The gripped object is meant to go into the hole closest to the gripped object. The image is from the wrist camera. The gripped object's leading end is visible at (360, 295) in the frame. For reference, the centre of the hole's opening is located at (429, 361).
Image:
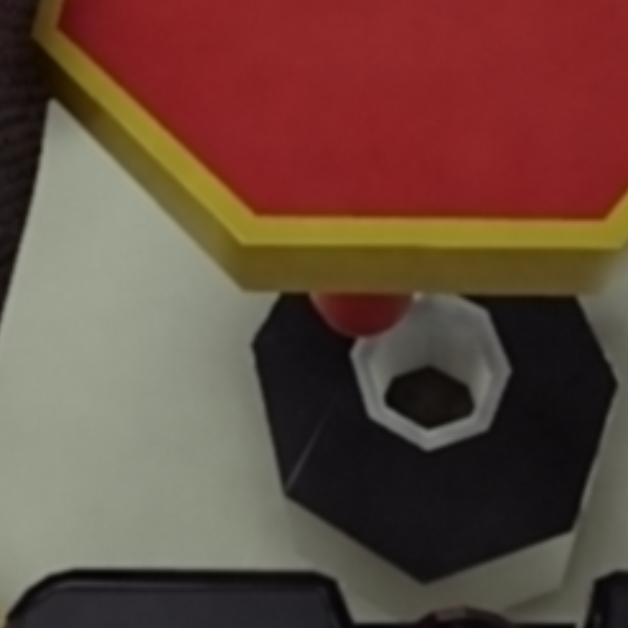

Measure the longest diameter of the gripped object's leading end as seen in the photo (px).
97 px
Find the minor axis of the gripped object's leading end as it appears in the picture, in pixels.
90 px
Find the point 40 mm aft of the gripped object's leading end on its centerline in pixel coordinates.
(382, 74)
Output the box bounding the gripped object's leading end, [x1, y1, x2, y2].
[312, 250, 408, 343]
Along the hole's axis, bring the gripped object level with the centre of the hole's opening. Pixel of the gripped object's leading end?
(363, 348)
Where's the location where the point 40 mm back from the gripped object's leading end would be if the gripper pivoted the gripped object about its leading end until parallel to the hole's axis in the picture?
(348, 96)
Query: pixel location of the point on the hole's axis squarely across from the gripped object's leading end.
(430, 308)
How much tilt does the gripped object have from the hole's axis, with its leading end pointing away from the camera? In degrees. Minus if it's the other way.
-4
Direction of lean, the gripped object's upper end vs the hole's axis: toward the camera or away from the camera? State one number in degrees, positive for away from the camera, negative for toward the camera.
4
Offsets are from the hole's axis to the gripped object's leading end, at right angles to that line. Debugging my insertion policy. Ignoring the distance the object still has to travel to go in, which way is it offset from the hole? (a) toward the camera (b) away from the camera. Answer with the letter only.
b
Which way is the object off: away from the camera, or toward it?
away
